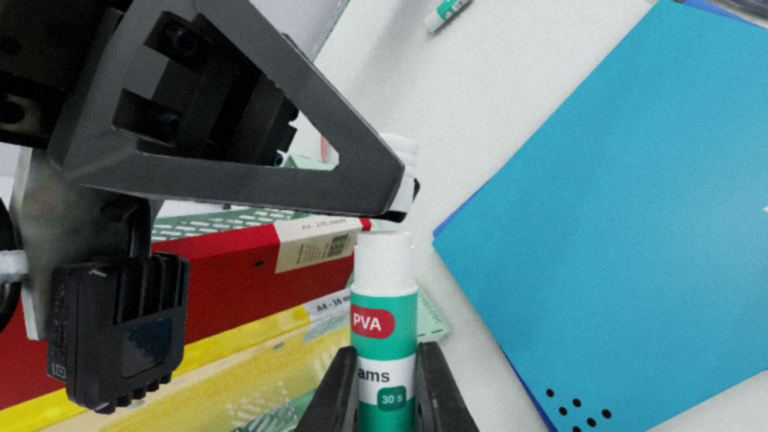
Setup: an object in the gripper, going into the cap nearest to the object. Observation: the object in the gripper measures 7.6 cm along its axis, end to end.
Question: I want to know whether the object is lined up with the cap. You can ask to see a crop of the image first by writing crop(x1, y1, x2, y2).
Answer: crop(240, 152, 520, 432)
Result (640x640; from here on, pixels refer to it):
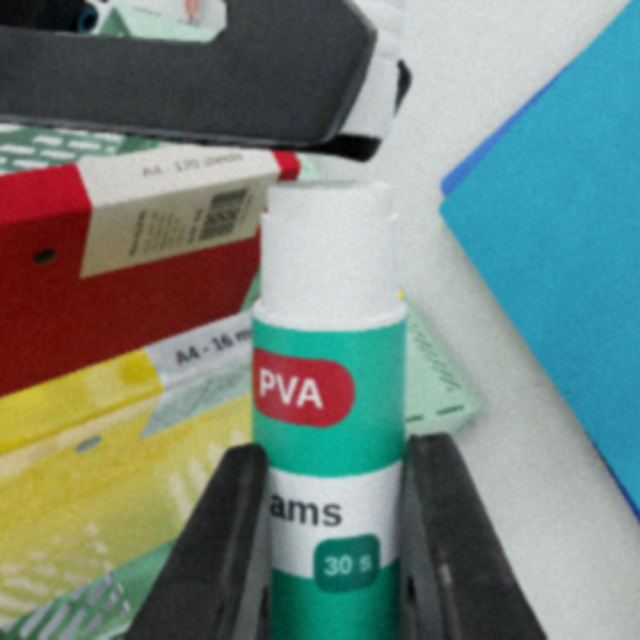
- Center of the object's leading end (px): (330, 183)
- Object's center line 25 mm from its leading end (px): (329, 381)
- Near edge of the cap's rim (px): (313, 128)
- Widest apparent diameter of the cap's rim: 138 px
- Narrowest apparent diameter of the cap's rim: 3 px
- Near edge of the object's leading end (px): (331, 187)
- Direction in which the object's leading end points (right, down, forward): [0.01, -1.00, -0.01]
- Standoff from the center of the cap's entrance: 6.5 mm
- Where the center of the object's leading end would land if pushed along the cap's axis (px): (336, 132)

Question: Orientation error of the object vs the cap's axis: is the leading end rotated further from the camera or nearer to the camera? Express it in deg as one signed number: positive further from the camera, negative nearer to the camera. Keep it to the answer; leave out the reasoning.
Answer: -0.4

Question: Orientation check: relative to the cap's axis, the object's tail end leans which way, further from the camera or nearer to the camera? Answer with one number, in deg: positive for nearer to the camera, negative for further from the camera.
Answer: -0.4

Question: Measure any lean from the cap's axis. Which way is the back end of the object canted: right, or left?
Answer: It's canted right.

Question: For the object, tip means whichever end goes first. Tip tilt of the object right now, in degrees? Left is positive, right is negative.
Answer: +6.5°
